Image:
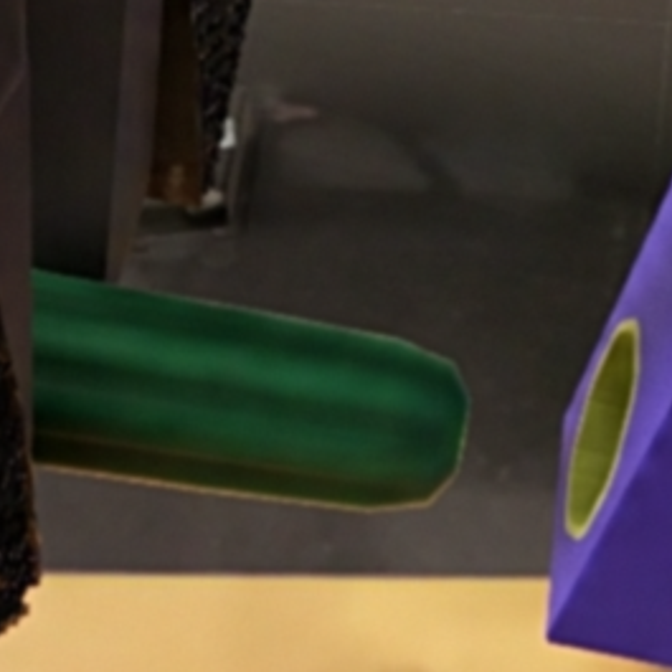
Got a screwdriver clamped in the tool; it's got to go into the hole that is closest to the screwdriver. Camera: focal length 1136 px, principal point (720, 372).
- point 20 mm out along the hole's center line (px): (450, 388)
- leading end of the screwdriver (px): (464, 437)
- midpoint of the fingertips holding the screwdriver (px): (32, 381)
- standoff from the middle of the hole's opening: 16 mm
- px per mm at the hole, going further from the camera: 1.5
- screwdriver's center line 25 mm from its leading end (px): (266, 404)
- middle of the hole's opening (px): (600, 427)
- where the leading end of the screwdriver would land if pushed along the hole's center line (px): (582, 466)

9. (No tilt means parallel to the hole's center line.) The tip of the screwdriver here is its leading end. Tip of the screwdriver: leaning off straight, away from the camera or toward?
Toward

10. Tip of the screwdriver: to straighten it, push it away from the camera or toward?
Away

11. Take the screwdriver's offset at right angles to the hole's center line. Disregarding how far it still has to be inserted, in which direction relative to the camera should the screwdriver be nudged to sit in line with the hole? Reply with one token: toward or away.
toward
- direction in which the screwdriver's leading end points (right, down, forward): [0.97, 0.17, 0.19]
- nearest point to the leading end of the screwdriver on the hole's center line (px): (478, 395)

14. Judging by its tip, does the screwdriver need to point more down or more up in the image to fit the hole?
down

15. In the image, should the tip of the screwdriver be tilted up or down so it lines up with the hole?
down
